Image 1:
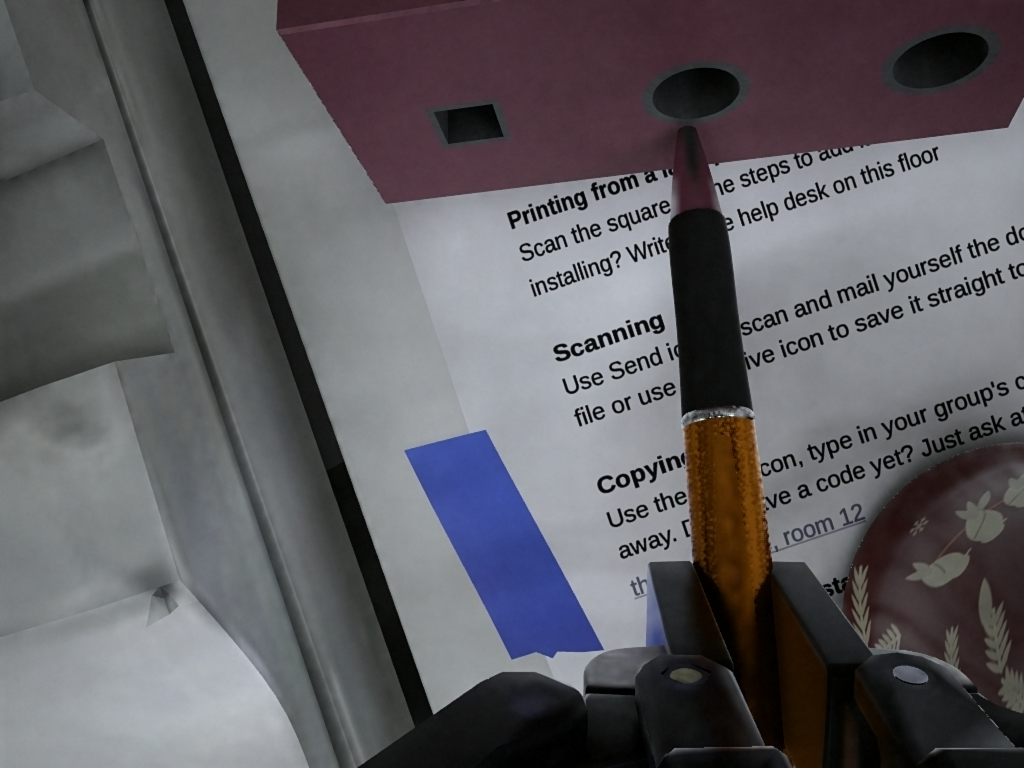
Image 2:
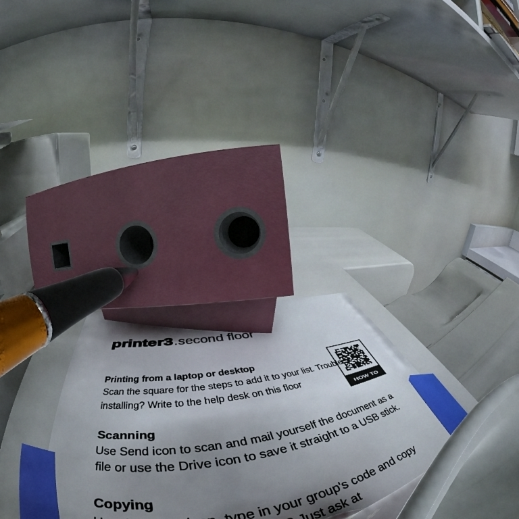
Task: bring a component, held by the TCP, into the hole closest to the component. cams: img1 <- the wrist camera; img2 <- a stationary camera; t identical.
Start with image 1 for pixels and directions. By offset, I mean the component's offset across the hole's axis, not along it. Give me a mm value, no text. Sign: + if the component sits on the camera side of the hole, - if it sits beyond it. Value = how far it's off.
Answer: -10.1

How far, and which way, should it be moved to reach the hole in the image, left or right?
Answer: 2.2 mm right

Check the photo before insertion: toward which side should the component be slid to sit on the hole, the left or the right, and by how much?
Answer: The right, 2.2 mm
